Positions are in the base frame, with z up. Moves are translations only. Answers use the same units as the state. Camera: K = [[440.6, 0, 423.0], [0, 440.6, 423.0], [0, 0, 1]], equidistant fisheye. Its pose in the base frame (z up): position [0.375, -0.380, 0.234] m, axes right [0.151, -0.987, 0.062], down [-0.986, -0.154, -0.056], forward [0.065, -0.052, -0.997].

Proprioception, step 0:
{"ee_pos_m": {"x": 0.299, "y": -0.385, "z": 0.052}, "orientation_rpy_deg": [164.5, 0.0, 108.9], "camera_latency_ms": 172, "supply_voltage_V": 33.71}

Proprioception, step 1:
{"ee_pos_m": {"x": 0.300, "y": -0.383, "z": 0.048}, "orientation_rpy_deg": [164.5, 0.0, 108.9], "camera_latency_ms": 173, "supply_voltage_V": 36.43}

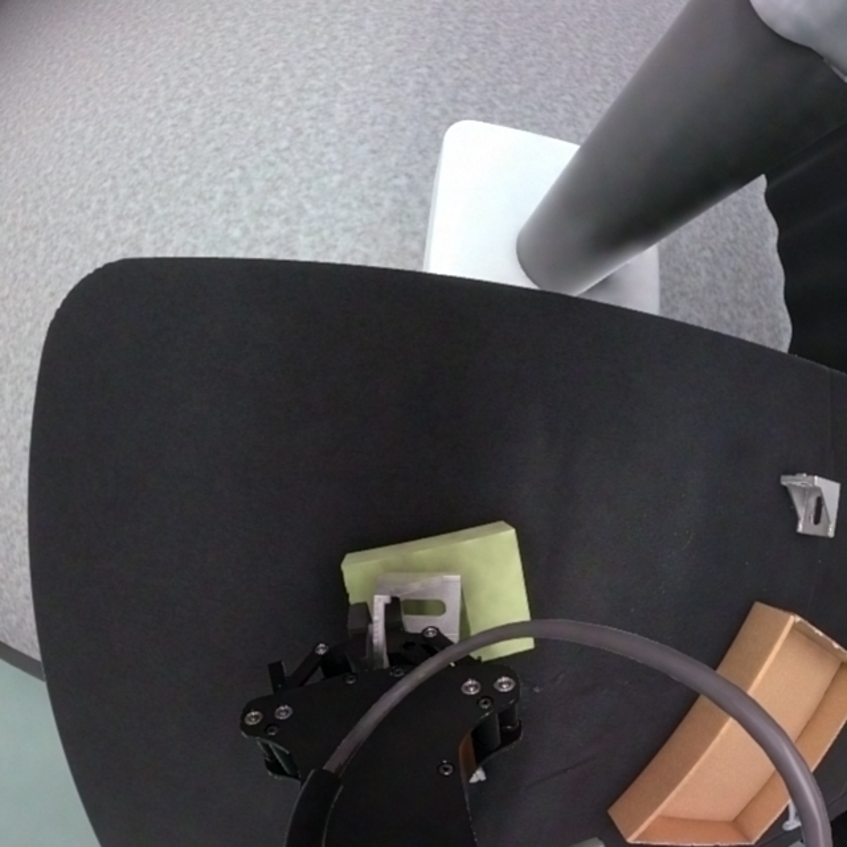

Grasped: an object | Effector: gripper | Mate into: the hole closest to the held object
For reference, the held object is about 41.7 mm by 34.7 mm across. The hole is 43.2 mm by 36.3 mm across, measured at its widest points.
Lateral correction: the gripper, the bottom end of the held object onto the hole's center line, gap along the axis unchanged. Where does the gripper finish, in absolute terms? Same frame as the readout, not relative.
{"x": 0.292, "y": -0.388, "z": 0.048}
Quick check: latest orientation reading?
[164.5, 0.0, 108.9]
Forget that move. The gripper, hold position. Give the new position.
{"x": 0.300, "y": -0.383, "z": 0.048}
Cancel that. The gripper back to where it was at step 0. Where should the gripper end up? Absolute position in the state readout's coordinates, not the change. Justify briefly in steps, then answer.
Now at {"x": 0.300, "y": -0.383, "z": 0.048}
Move by {"x": -0.001, "y": -0.002, "z": 0.004}
x: 0.300 - 0.001 = 0.299
y: -0.383 - 0.002 = -0.385
z: 0.048 + 0.004 = 0.052
Answer: {"x": 0.299, "y": -0.385, "z": 0.052}
